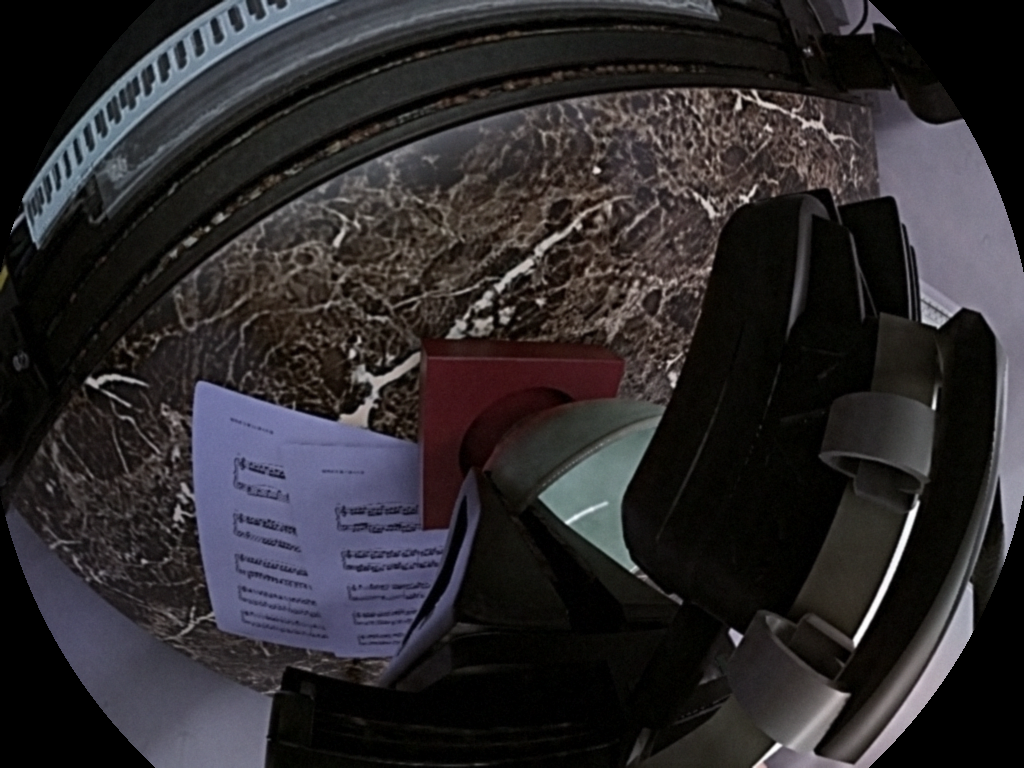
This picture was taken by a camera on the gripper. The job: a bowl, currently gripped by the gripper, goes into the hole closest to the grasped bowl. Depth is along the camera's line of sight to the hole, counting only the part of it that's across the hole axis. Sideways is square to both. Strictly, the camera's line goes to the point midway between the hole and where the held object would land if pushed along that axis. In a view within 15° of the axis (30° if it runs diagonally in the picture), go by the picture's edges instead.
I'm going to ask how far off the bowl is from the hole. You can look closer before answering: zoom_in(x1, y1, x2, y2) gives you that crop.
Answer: zoom_in(350, 280, 650, 580)
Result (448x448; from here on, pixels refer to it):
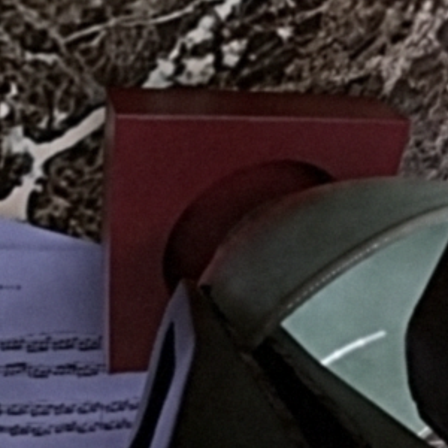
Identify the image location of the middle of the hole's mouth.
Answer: (263, 254)
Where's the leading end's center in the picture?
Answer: (282, 264)
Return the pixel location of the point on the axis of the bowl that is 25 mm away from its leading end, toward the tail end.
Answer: (318, 310)
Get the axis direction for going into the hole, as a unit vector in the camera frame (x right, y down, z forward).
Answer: [-0.32, -0.42, 0.85]
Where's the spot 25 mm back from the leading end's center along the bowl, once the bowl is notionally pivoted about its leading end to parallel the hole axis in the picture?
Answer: (313, 310)
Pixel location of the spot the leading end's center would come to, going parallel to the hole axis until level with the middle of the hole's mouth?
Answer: (271, 246)
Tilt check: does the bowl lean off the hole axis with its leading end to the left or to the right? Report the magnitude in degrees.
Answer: 3 deg left
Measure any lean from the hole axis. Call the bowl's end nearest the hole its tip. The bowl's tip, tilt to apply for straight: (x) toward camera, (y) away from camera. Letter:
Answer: y
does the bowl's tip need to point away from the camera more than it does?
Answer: yes
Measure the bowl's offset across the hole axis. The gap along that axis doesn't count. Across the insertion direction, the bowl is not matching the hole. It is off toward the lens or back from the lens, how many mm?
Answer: Toward the lens, 1.2 mm.
